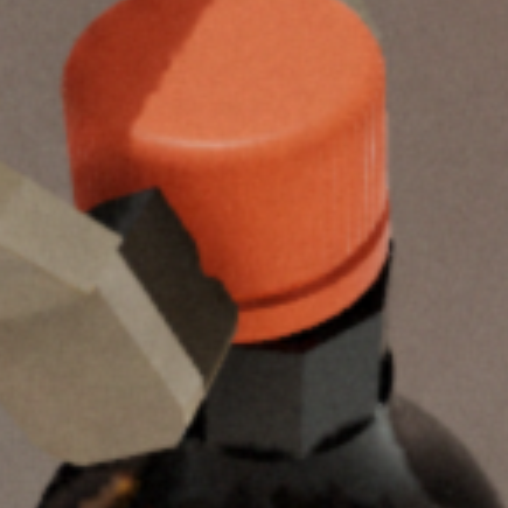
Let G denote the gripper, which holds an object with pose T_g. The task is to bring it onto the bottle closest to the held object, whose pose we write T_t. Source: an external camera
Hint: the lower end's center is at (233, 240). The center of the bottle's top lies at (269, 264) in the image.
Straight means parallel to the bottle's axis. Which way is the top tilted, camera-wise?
Away from the camera.
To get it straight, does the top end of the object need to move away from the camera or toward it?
Toward
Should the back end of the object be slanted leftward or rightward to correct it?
It should be slanted rightward.
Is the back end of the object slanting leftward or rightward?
It slants leftward.
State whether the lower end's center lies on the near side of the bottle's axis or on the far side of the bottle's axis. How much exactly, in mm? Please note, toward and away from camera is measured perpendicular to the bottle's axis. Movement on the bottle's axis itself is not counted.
far side, 1.6 mm
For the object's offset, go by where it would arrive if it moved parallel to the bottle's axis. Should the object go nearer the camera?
Yes
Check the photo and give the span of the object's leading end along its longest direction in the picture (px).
311 px
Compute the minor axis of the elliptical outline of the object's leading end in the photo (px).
202 px
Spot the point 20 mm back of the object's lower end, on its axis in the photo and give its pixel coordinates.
(222, 69)
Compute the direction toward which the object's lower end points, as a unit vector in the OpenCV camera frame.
[0.04, 0.65, 0.76]
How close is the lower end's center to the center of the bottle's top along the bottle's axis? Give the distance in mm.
1.8 mm
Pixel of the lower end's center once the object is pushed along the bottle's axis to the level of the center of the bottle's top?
(234, 253)
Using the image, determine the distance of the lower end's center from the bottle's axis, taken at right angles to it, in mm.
3.8 mm
